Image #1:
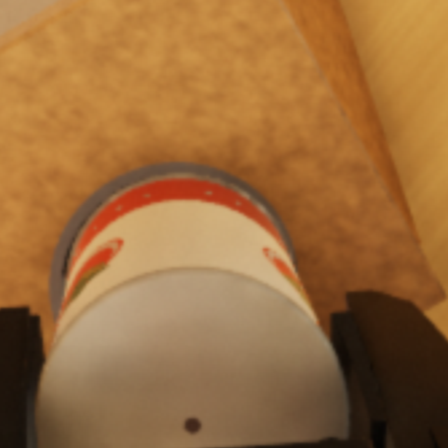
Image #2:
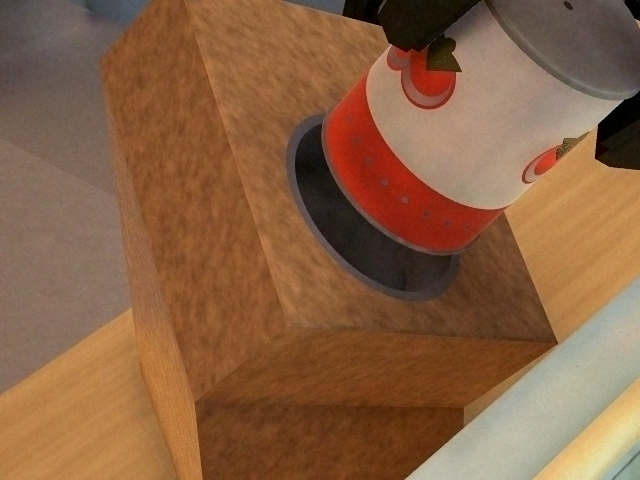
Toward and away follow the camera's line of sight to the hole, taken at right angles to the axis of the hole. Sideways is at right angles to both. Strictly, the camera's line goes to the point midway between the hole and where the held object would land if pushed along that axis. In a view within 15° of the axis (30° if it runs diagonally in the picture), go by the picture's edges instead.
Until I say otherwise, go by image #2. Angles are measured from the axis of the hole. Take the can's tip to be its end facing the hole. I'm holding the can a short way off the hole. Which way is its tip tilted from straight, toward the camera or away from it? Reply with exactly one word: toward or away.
away
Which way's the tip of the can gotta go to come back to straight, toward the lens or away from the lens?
Toward
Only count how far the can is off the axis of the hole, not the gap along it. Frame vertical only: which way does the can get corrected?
Toward the bottom
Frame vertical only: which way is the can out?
Toward the top
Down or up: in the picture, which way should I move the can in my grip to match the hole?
down
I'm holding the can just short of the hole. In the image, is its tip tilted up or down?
Down
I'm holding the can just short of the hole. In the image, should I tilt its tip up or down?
Up
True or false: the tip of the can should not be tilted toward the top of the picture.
False
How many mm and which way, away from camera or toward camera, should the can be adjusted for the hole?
3 mm toward the camera.
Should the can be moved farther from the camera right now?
No
